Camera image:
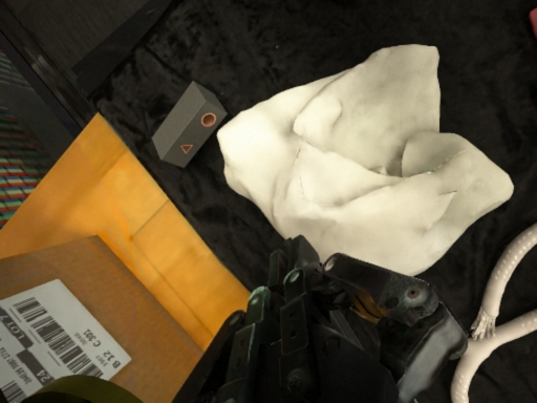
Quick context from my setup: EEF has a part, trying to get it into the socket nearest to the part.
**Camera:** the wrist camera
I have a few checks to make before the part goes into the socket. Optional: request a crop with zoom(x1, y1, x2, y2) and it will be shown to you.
zoom(120, 80, 330, 290)
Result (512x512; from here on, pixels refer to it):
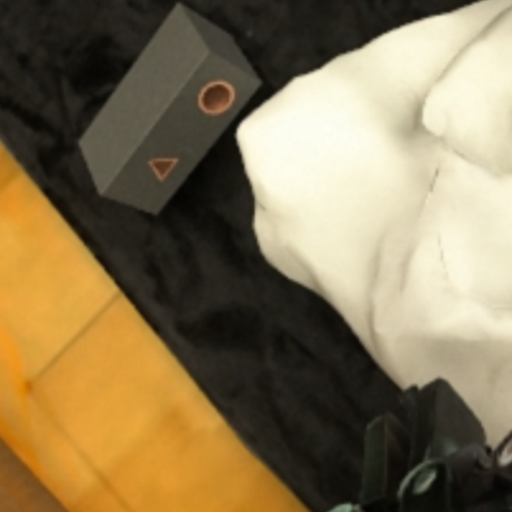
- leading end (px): (406, 389)
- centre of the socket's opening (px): (216, 97)
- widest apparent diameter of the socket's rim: 30 px
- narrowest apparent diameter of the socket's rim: 25 px
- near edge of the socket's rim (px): (209, 87)
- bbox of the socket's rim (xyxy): [201, 84, 230, 110]
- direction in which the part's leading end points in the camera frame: [-0.52, -0.84, 0.16]
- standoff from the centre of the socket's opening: 140 mm
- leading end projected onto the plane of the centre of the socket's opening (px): (225, 97)
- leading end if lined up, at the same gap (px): (395, 392)

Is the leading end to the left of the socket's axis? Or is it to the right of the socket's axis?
right

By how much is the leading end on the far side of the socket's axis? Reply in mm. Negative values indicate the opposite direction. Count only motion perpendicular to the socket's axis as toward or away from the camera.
+2

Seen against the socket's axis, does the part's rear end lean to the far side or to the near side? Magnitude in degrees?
Unclear from this view: somewhere between 7° to the far side and 41° to the far side. I'd look again from closer, or from another side.
